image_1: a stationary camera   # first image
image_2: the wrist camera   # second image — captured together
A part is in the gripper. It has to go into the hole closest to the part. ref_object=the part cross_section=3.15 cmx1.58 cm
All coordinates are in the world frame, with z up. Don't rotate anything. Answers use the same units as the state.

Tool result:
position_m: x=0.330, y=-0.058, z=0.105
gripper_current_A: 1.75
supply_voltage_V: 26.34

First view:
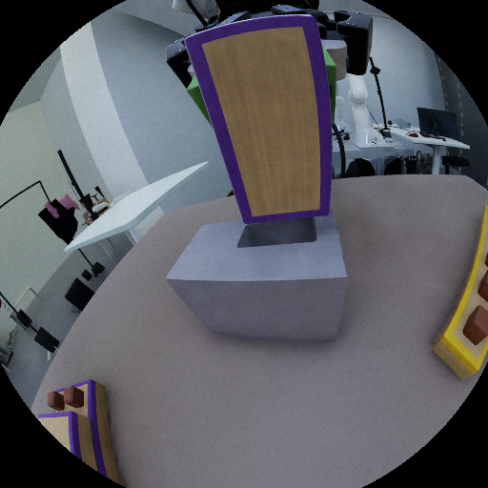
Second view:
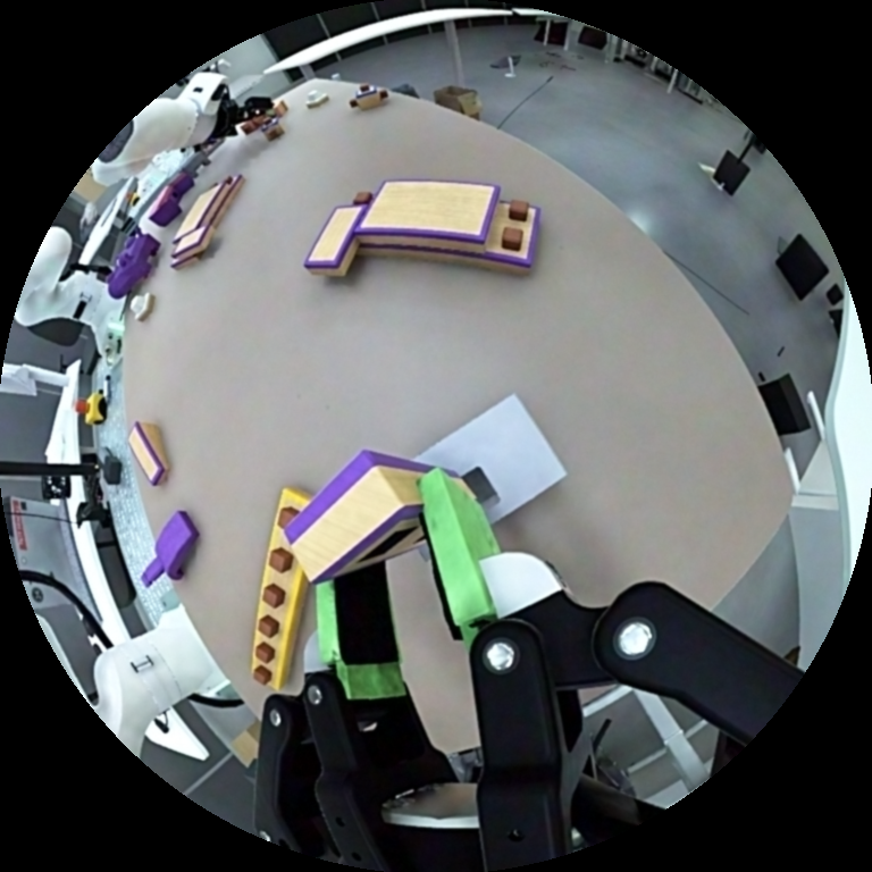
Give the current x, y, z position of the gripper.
x=0.330, y=-0.058, z=0.105

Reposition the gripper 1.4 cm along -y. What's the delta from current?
x=0.000, y=-0.014, z=0.000
